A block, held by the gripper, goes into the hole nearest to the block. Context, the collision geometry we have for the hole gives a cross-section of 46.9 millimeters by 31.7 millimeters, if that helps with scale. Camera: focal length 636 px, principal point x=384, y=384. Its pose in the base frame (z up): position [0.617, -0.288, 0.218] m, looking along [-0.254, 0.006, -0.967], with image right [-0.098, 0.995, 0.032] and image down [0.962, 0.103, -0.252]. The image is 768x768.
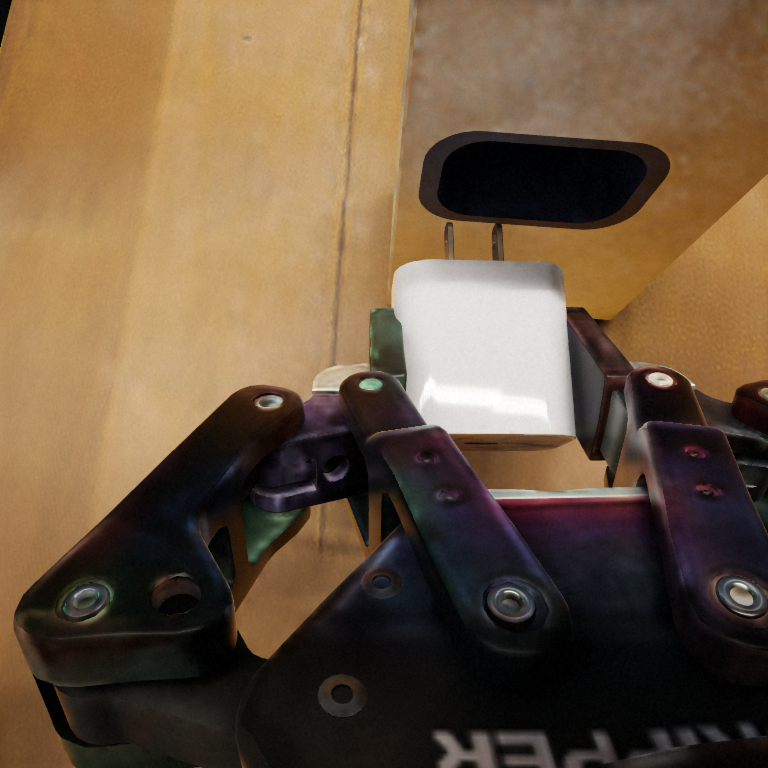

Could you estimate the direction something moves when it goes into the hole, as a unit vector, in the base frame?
[-1.00, -0.04, 0.00]
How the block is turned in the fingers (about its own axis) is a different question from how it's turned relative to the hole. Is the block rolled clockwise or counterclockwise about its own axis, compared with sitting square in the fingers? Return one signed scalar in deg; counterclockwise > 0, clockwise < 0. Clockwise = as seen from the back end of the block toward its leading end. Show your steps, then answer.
Across its leading end, its midline runs from x=445, y=224 to x=499, y=226
Square in the fingers, that would run from x=445, y=225 to x=499, y=225
So it's rolled about 1° clockwise
Final answer: -1
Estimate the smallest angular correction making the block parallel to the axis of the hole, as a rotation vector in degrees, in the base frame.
[0, 0, -4]
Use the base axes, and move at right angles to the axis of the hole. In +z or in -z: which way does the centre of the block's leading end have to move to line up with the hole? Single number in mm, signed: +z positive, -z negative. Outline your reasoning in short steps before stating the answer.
Move right ≈ 15.7 mm, along [-0.03, 0.98, 0.20]
Move away from the camera ≈ -11.9 mm, along [-0.01, 0.20, -0.98]
z: 15.7 × 0.2 + -11.9 × -0.98 = 14.8 mm
Final answer: +14.8
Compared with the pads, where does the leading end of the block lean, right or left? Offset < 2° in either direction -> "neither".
neither
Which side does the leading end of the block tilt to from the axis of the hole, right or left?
Left
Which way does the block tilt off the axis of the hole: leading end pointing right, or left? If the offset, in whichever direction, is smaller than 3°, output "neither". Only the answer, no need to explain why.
Left
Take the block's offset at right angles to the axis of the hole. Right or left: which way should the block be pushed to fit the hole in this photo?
It should be pushed to the right.
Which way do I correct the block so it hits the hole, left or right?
right
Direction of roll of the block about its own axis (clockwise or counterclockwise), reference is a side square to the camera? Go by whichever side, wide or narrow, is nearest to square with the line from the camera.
Clockwise
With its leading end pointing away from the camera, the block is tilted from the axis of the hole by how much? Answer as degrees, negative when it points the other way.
-1
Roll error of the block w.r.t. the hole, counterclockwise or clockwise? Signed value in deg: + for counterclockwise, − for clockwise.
-1
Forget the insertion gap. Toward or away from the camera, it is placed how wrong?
Too far away from the camera
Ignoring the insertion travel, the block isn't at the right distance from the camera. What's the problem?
It's too far from the camera.
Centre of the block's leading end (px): x=472, y=225
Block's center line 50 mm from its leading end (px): x=479, y=412
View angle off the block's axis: 62°
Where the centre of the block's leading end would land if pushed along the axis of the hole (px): x=472, y=213
